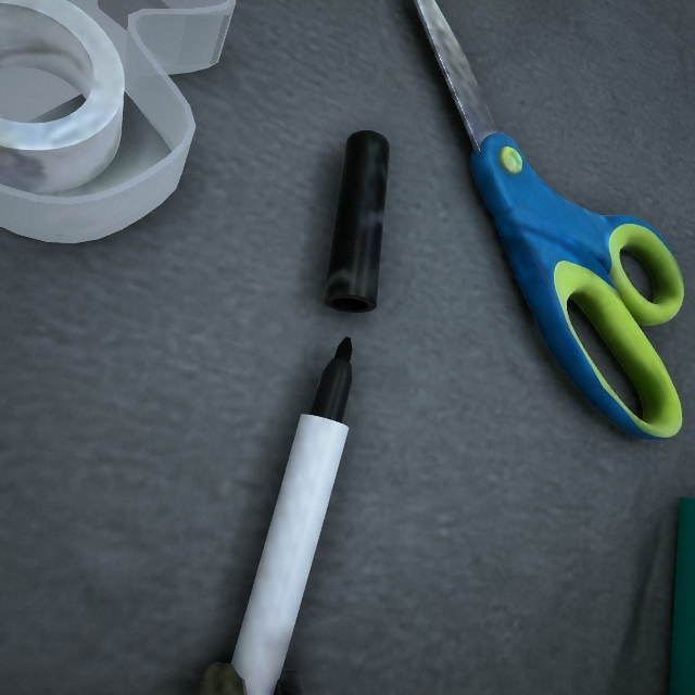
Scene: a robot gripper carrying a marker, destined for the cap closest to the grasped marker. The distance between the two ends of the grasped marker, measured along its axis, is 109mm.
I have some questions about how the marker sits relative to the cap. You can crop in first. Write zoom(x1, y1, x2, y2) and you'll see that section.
zoom(220, 240, 420, 440)
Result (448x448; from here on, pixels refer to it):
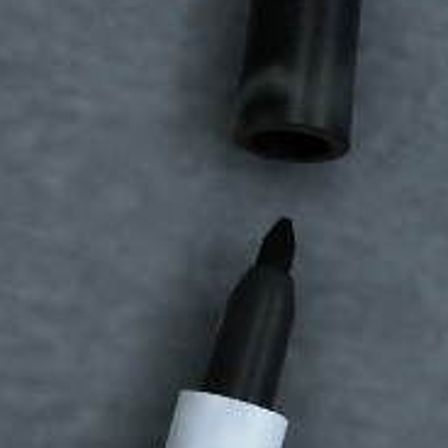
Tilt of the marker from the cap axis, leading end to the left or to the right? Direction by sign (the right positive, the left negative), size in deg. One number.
9
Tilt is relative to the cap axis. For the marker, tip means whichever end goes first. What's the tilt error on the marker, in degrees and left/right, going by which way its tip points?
9° right
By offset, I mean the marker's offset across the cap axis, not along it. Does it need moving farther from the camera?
Yes.
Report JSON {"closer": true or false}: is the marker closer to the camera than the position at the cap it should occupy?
{"closer": true}
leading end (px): (286, 219)
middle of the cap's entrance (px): (290, 145)
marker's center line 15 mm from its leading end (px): (252, 340)
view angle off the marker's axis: 72 deg
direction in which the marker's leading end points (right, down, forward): [0.25, -0.92, 0.28]
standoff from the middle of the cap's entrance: 10 mm
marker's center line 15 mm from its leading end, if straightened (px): (272, 345)
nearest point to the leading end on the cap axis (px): (281, 222)
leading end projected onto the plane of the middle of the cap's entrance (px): (294, 140)
